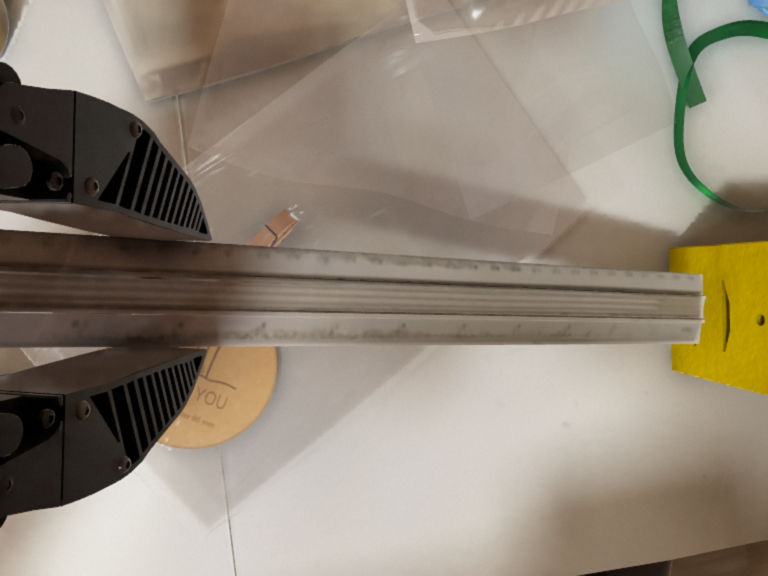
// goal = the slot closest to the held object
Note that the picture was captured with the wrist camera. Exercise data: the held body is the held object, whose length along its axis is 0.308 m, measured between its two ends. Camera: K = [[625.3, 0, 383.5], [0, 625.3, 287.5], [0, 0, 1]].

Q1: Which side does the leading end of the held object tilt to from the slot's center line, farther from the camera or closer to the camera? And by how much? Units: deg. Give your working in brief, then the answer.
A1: If it were straight, the held object would be seen about 56° from end-on
It's seen about 37° from end-on
Its back end leans 56 - 37 = 19° closer to the camera, so its leading end points farther from the camera
Final answer: Farther, 19°
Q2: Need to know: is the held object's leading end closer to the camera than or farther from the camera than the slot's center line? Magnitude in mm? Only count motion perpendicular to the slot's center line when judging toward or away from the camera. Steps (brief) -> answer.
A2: Leading end at (702, 309), slot at (726, 316)
Gap along the axis ≈ 15.6 mm
Pushed straight in, it lands at (733, 307)
Its miss has a component of 8.6 px closer to the camera
Scale that way ≈ 1.44 px/mm
Offset = 8.6 / 1.44 = 6.0 mm
Final answer: Closer, 6.0 mm
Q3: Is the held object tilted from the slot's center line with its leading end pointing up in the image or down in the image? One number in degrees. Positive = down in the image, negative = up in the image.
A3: +3
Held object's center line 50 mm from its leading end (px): (621, 306)
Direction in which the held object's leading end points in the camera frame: [0.90, 0.03, 0.43]
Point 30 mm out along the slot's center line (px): (665, 319)
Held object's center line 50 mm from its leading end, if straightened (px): (597, 314)
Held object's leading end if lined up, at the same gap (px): (694, 317)
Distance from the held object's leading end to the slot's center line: 7.1 mm
